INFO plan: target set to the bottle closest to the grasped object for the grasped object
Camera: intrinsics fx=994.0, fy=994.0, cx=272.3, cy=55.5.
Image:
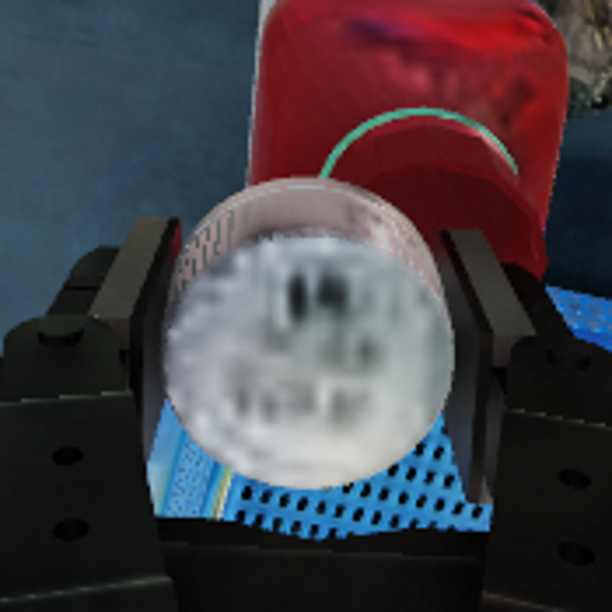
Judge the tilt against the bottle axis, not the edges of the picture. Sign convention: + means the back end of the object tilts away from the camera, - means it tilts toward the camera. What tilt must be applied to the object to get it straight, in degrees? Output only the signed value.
+4

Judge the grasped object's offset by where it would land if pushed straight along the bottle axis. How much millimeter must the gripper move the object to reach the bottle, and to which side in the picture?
20 mm to the right

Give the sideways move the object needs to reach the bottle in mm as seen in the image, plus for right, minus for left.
+20 mm

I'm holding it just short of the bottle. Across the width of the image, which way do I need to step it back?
To the right.
